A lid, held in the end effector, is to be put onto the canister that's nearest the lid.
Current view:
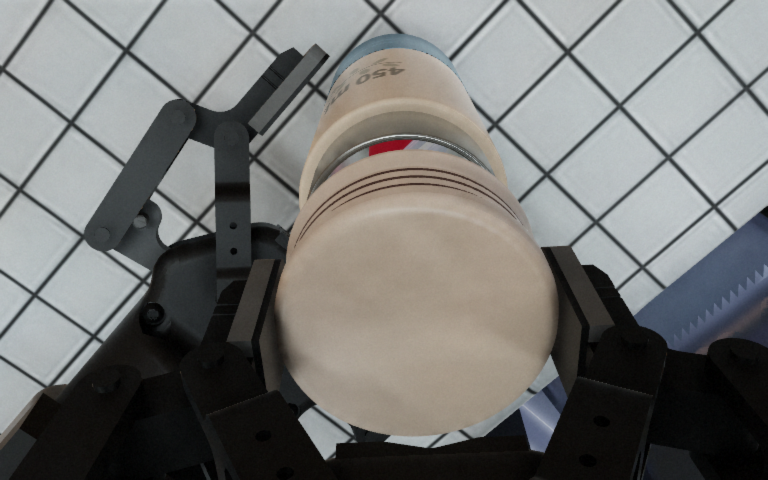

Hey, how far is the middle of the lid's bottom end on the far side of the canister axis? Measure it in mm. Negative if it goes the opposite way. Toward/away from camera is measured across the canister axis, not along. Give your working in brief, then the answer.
Leading end at (410, 265), canister at (405, 234)
Gap along the axis ≈ 10.6 mm
Pushed straight on, it lands at (409, 249)
Its miss has a component of 15.0 px further from the camera
Scale that way ≈ 3.34 px/mm
Offset = 15.0 / 3.34 = 4.5 mm
Answer: 4.5

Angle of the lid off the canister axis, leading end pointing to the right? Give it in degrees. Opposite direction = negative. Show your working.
Leading end at (410, 265)
30 mm back along its center line: (417, 330)
If it were straight, that would be at (415, 323)
The difference has a component of 1.4 px to the right
At about 4.47 px/mm, that's 1.4 / 4.47 = 0.3 mm
Its rear end leans asin(0.3 / 30) = 1° that way, so its leading end points to the left
Answer: -1

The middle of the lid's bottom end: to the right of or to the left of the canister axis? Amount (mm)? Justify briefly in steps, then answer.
Leading end at (410, 265), canister at (405, 234)
Gap along the axis ≈ 10.6 mm
Pushed straight on, it lands at (409, 249)
Its miss has a component of 2.4 px to the right
Scale that way ≈ 3.65 px/mm
Offset = 2.4 / 3.65 = 0.7 mm
Answer: right, 0.7 mm

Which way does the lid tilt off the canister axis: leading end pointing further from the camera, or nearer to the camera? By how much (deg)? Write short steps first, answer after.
If it were straight, the lid would be seen about 26° from end-on
It's seen about 29° from end-on
Its rear end leans 29 - 26 = 3° further from the camera, so its leading end points nearer to the camera
Answer: nearer, 3°

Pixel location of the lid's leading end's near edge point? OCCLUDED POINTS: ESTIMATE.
(402, 148)

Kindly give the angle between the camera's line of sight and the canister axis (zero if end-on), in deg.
23°

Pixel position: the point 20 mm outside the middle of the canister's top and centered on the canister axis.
(408, 265)

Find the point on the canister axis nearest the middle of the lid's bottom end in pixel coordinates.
(406, 250)

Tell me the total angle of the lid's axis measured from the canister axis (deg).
3°
